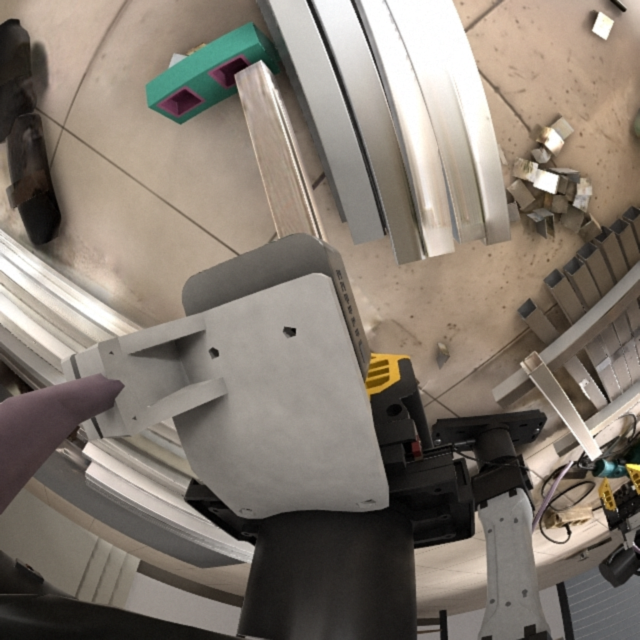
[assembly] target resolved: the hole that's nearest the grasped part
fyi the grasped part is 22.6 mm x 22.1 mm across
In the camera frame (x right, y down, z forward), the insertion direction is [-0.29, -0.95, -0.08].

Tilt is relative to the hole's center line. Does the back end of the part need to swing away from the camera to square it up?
Yes

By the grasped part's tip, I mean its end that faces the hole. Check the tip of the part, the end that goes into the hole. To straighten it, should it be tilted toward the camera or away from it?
Toward the camera

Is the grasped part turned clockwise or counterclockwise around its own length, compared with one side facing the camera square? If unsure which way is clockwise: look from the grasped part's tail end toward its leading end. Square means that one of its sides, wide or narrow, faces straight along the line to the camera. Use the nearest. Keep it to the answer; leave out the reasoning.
counterclockwise
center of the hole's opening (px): [233, 72]
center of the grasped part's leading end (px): [254, 75]
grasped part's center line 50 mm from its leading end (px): [270, 125]
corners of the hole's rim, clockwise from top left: [211, 72], [240, 57], [254, 73], [227, 86]
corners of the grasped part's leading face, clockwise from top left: [233, 74], [261, 59], [275, 76], [249, 90]
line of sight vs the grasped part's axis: 45°
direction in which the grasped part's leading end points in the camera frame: [-0.28, -0.96, 0.01]
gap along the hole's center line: 9 mm
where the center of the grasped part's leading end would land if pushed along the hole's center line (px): [252, 66]
